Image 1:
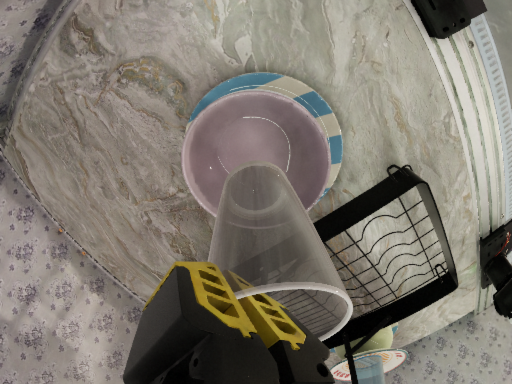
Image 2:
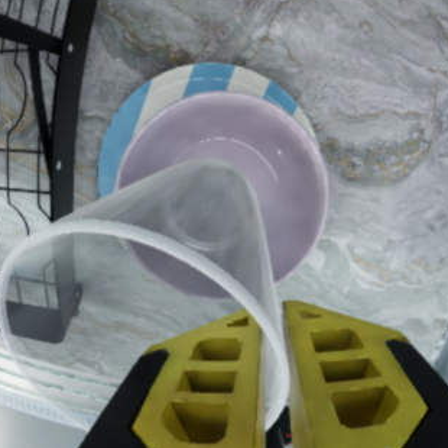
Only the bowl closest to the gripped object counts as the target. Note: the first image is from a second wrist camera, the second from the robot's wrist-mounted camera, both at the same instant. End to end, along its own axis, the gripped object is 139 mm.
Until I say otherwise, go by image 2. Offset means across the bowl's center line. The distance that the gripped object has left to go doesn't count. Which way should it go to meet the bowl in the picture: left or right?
Right

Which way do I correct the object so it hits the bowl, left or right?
right

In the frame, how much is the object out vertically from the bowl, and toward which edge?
6.0 mm, toward the top edge

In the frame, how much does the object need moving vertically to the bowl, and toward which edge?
6.0 mm, toward the bottom edge

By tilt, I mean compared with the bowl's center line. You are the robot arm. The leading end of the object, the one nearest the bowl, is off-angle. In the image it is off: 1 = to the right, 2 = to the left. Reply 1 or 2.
1

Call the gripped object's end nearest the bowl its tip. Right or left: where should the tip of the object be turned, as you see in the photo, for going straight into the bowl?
left

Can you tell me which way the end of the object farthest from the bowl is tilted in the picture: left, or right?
Left

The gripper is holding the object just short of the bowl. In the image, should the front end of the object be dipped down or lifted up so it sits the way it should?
down

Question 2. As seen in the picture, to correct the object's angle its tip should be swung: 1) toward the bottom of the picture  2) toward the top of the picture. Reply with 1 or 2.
1

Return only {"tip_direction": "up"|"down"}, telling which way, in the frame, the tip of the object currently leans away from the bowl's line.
{"tip_direction": "up"}
